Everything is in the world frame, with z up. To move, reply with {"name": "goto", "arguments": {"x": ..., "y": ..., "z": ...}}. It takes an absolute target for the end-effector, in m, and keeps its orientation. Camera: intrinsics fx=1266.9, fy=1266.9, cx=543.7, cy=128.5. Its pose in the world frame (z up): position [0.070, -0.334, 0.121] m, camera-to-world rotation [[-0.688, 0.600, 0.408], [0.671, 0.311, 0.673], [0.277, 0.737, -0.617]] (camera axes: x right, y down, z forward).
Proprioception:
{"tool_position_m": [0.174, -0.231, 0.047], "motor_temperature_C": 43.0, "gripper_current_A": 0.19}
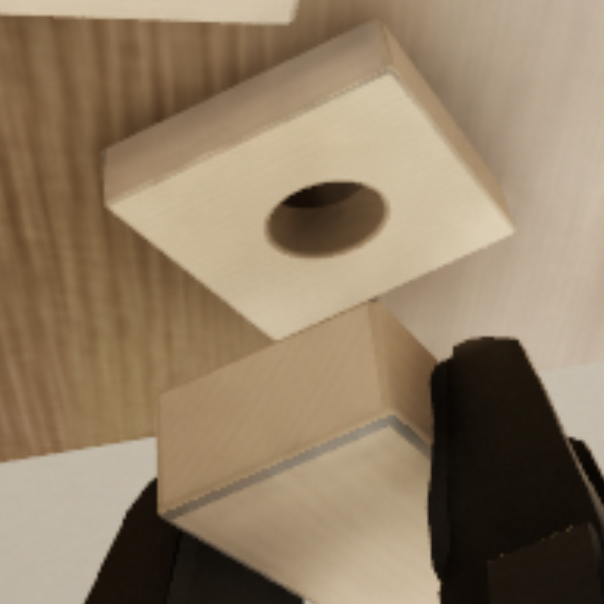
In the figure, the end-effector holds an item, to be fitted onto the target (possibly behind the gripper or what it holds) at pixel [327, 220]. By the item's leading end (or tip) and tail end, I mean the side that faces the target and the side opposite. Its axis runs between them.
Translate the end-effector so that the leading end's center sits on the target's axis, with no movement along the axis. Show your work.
Now at [0.174, -0.231, 0.047]
Move by [-0.003, -0.004, 0.000]
x: 0.174 - 0.003 = 0.171
y: -0.231 - 0.004 = -0.235
z: 0.047 + 0.000 = 0.047
=> {"name": "goto", "arguments": {"x": 0.171, "y": -0.235, "z": 0.047}}
